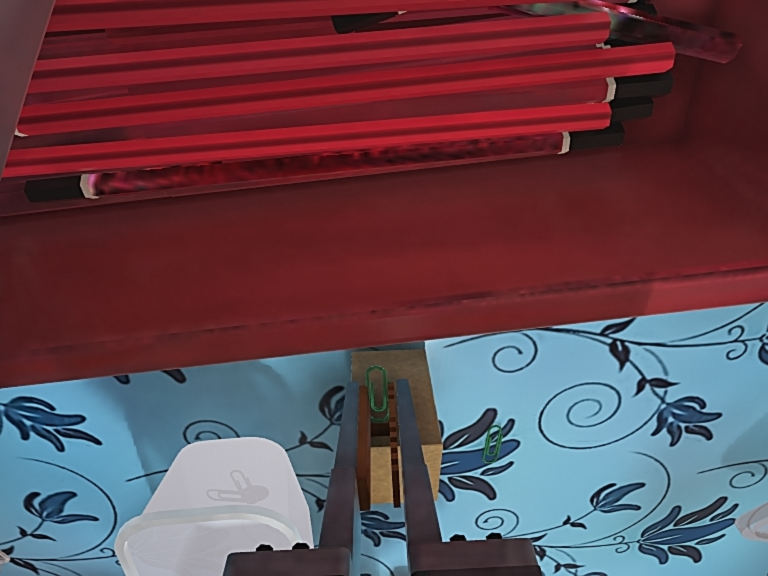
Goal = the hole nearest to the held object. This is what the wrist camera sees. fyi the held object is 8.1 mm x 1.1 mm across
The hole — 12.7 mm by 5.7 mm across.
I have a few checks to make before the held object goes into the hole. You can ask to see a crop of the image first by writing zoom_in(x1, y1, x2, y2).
zoom_in(330, 340, 440, 450)
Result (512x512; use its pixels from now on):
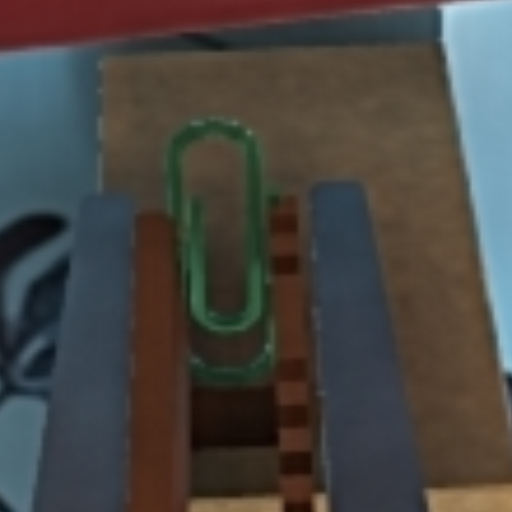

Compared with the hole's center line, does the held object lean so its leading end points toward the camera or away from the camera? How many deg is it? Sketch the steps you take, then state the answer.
If it were straight, the held object would be seen about 40° from end-on
It's seen about 37° from end-on
Its tail end leans 40 - 37 = 3° toward the camera, so its leading end points away from the camera
Answer: 3° away

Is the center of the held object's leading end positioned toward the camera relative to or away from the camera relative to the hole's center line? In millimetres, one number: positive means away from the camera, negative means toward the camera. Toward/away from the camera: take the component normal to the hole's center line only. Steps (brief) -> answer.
Leading end at (228, 381), hole at (234, 417)
Gap along the axis ≈ 1.9 mm
Pushed straight in, it lands at (228, 398)
Its miss has a component of 19.3 px away from the camera
Scale that way ≈ 10.3 px/mm
Offset = 19.3 / 10.3 = 1.9 mm
Answer: 1.9

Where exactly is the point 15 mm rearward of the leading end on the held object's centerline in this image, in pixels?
(225, 255)

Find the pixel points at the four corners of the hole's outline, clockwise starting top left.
(150, 392), (313, 385), (319, 443), (152, 451)

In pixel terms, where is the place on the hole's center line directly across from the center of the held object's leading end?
(234, 400)

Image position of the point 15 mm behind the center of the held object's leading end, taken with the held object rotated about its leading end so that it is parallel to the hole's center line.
(227, 245)
